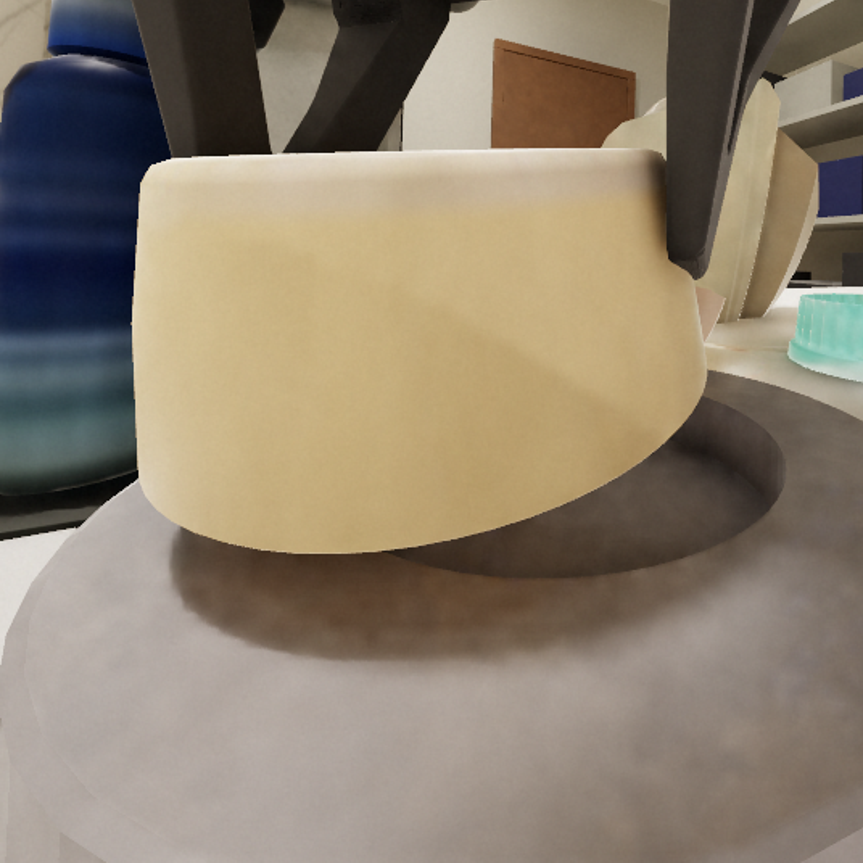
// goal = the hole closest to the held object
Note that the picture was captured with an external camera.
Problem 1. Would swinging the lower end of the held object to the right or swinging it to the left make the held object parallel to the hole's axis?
left
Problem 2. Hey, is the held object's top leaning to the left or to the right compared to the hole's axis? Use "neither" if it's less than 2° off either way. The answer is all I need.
left
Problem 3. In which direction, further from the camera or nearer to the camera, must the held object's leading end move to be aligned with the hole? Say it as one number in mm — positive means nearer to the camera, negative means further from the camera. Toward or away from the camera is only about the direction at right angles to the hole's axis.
-8
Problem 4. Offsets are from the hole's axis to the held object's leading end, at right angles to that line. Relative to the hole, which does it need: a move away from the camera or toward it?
away
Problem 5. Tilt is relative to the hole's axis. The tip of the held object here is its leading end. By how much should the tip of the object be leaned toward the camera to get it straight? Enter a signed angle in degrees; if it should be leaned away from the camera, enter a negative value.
11°
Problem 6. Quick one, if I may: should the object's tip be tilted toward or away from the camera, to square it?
Toward
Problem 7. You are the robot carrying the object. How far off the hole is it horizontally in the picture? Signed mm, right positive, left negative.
-14 mm
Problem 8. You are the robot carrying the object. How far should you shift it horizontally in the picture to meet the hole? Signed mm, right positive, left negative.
+14 mm
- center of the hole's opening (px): (565, 431)
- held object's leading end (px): (469, 359)
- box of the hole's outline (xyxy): [320, 376, 785, 578]
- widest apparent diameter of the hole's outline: 465 px
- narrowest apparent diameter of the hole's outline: 200 px
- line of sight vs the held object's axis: 67°
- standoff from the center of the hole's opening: 14 mm
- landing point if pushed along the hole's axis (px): (466, 459)
